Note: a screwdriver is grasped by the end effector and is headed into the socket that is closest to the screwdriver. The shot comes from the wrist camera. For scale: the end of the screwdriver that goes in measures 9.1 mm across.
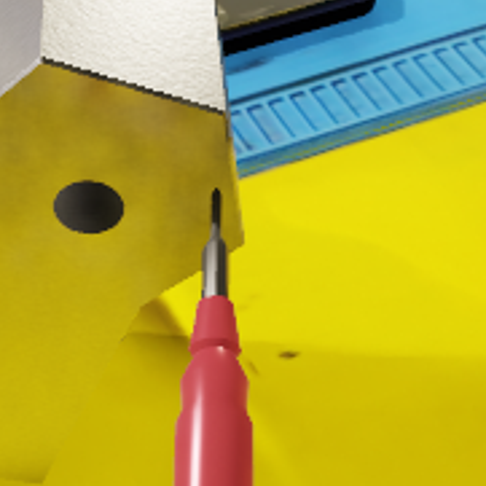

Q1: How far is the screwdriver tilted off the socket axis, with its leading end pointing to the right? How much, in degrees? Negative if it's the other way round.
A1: 3.9
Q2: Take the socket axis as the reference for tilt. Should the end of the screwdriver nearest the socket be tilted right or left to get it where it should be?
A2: left
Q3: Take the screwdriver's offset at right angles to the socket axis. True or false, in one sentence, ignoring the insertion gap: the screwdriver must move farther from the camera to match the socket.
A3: True, it must move farther from the camera.
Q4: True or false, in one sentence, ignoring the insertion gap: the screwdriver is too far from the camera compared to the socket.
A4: False, it is not too far from the camera.
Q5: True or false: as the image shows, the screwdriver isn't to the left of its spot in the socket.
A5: True
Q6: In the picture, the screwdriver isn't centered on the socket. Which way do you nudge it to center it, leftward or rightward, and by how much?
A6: Leftward, 19 mm
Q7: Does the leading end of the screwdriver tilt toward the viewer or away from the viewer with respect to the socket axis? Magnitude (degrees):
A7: 9.4° toward
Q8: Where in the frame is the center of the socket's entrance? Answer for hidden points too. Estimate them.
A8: [88, 208]
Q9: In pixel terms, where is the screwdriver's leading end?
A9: [216, 186]
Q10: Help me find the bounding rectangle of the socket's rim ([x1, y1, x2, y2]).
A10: [53, 180, 124, 234]
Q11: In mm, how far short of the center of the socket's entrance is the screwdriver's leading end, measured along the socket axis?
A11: 2 mm
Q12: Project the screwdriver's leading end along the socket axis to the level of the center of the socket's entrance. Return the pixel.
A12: [216, 179]
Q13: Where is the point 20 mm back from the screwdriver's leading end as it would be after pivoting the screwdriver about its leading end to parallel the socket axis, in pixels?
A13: [226, 290]
